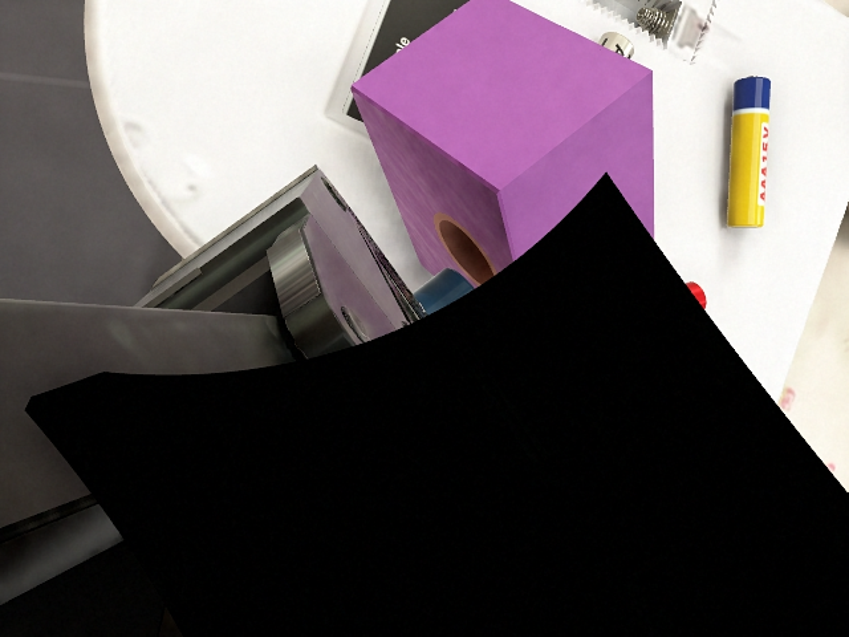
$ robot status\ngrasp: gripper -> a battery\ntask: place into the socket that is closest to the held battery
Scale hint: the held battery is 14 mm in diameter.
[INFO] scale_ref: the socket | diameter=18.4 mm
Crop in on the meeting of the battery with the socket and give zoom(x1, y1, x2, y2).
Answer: zoom(420, 130, 660, 370)
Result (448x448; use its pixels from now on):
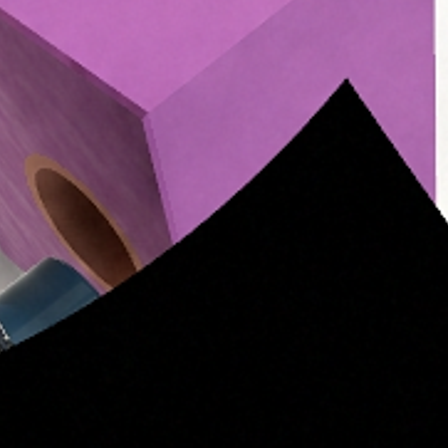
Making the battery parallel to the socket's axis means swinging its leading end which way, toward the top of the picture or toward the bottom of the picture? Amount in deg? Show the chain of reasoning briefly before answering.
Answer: Leading end at (89, 305)
10 mm back along its center line: (18, 362)
If it were straight, that would be at (18, 362)
The difference has a component of 1.2 px toward the top of the picture
At about 9.45 px/mm, that's 1.2 / 9.45 = 0.1 mm
Its tail end leans asin(0.1 / 10) = 1° that way, so its leading end points toward the bottom of the picture
Final answer: Up, 1 degree
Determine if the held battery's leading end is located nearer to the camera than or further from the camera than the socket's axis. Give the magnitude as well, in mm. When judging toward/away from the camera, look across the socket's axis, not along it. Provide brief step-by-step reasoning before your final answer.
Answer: Leading end at (89, 305), socket at (86, 232)
Gap along the axis ≈ 8.8 mm
Pushed straight in, it lands at (150, 256)
Its miss has a component of 35.3 px nearer to the camera
Scale that way ≈ 2.68 px/mm
Offset = 35.3 / 2.68 = 13.2 mm
Final answer: Nearer, 13.2 mm
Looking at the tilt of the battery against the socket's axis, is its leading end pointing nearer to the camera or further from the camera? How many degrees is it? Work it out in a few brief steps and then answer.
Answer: Leading end at (89, 305)
10 mm back along its center line: (18, 362)
If it were straight, that would be at (18, 362)
The difference has a component of 0.1 px nearer to the camera
At about 1.91 px/mm, that's 0.1 / 1.91 = 0.1 mm
Its tail end leans asin(0.1 / 10) = 1° that way, so its leading end points further from the camera
Final answer: Further, 1 degree
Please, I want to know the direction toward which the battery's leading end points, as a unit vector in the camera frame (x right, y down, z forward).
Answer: [0.77, -0.60, 0.20]
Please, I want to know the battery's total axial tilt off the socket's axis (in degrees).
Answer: 1 degree
